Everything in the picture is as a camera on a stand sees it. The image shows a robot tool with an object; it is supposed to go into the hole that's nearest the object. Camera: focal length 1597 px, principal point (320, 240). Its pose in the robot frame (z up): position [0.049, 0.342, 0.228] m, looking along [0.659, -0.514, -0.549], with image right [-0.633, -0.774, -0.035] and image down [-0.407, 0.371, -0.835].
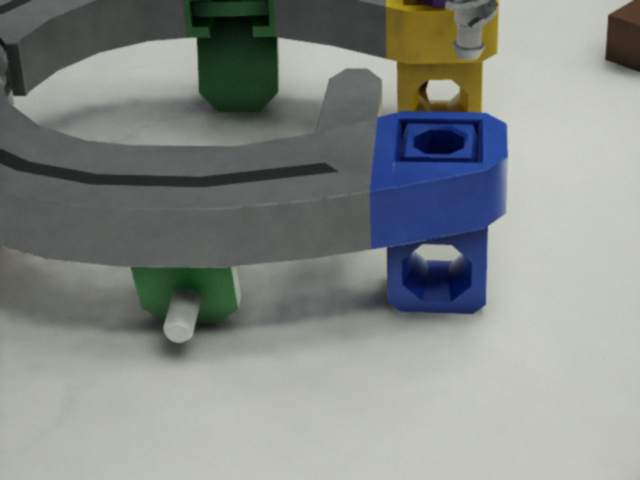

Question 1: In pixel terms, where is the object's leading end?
(467, 56)
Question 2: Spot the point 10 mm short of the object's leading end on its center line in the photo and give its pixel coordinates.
(470, 14)
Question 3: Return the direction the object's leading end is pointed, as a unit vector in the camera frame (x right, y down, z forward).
[-0.02, 0.87, 0.50]
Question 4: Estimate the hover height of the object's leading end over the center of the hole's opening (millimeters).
25 mm
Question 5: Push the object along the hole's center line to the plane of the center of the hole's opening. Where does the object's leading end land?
(466, 154)
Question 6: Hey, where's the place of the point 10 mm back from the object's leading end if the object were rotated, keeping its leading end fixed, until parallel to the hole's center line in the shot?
(468, 15)
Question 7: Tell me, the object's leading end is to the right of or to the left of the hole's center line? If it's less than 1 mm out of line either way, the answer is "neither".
right
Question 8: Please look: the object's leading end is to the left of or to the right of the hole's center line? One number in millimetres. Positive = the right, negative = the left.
6
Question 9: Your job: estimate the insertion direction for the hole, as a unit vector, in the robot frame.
[0.00, 0.00, -1.00]
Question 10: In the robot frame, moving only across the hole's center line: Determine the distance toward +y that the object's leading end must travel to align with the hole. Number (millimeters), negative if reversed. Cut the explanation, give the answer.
0
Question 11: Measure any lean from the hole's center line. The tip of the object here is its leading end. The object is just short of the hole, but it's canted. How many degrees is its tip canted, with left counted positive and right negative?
+3°
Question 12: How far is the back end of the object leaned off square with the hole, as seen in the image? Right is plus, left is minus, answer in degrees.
3°
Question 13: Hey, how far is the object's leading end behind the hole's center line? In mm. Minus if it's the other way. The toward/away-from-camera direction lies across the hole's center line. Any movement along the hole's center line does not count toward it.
-7
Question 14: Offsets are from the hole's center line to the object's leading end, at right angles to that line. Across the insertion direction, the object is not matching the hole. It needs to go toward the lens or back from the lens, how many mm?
Back from the lens, 7 mm.
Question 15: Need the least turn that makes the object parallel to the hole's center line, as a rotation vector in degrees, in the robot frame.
[-4, -1, 0]
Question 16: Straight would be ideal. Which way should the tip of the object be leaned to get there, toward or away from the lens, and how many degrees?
Away from the lens, 3°
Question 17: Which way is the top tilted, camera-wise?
Away from the camera.
